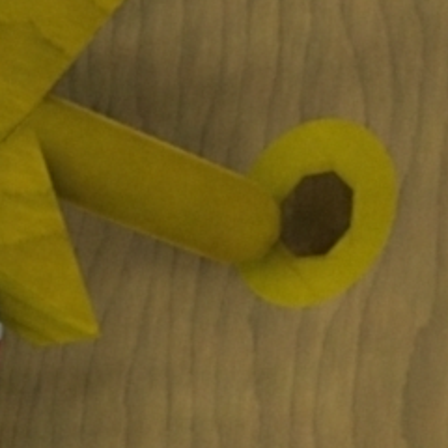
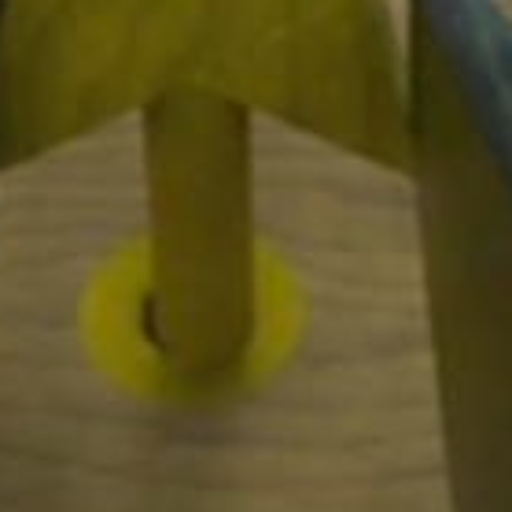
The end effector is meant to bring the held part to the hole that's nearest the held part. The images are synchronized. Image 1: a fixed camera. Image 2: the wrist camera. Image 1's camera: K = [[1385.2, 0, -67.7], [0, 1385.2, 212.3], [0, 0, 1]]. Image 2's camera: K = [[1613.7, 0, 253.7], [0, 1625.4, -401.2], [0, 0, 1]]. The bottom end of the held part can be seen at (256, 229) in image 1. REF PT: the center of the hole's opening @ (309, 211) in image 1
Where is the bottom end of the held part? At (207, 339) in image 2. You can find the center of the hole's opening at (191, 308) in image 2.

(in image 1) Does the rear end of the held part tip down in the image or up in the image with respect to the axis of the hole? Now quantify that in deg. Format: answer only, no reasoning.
Down, 2°
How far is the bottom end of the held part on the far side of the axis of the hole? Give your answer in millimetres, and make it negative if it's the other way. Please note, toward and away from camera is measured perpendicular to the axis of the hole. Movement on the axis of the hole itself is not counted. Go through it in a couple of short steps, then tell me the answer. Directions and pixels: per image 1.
Image 1: leading end at (256, 229), hole at (309, 211)
Image 2: leading end at (207, 339), hole at (191, 308)
Let g be the gap along the axis, d the offset away from image 1's camera, and s the offset downward in image 1
s ≈ 4.7 mm
In image 1 it looks 4.6 mm out along the axis: 0.65 g + 0.76 d - 0.02 s = 4.6
In image 2 it looks -3.0 mm out along the axis: 0.68 g - 0.62 d - 0.4 s = -3.0
Solving: g = 2.2 mm, d = 4.3 mm
=> 4.3
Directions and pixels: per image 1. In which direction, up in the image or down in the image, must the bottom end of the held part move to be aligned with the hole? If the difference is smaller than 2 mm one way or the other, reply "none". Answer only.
Up
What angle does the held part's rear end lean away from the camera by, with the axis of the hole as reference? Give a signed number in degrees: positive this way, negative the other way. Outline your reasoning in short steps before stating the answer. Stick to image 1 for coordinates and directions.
If it were straight, the held part would be seen about 42° from end-on
It's seen about 46° from end-on
Its rear end leans 46 - 42 = 4° away from the camera, so its leading end points towards the camera
=> 4
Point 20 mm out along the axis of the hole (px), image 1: (203, 160)
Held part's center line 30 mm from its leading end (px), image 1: (74, 155)
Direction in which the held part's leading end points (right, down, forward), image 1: [0.81, 0.28, 0.52]
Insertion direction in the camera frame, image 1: [0.76, 0.29, 0.58]
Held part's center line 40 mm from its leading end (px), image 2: (193, 46)
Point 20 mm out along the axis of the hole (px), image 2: (184, 162)
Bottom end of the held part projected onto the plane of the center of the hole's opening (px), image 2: (208, 354)
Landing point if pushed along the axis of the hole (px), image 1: (268, 234)
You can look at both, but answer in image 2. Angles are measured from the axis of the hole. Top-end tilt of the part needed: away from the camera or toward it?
The top end needs tilting 4° away from the camera.
